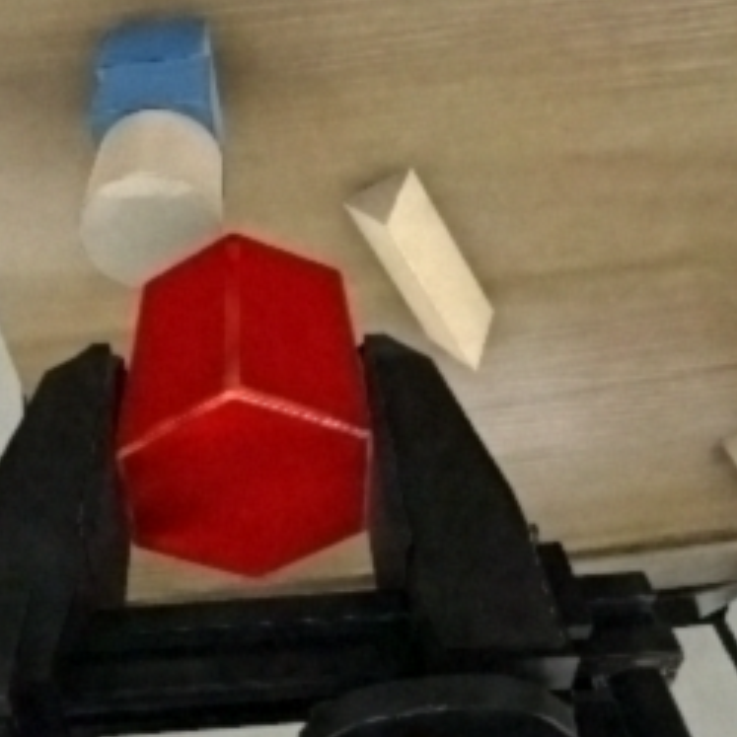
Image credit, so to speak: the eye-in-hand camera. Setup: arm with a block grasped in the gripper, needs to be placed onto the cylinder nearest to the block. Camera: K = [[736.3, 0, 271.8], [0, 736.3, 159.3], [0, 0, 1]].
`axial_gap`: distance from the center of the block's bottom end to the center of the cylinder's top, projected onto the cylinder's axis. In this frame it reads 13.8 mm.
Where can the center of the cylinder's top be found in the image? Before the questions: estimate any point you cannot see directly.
x=149, y=235

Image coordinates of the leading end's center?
x=244, y=319

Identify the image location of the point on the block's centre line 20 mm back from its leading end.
x=245, y=395

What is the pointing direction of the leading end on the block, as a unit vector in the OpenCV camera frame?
[-0.04, -0.46, 0.89]

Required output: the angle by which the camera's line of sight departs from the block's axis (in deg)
40

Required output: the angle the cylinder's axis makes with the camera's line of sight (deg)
36

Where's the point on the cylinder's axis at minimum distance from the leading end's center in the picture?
x=142, y=278

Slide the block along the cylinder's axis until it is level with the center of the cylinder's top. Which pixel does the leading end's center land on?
x=243, y=275

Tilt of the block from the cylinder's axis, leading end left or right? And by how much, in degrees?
1° right

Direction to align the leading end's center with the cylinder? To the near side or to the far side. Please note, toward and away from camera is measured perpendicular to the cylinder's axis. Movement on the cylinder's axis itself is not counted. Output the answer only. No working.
near side

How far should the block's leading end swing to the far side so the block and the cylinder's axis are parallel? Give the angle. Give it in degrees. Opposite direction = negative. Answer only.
-2
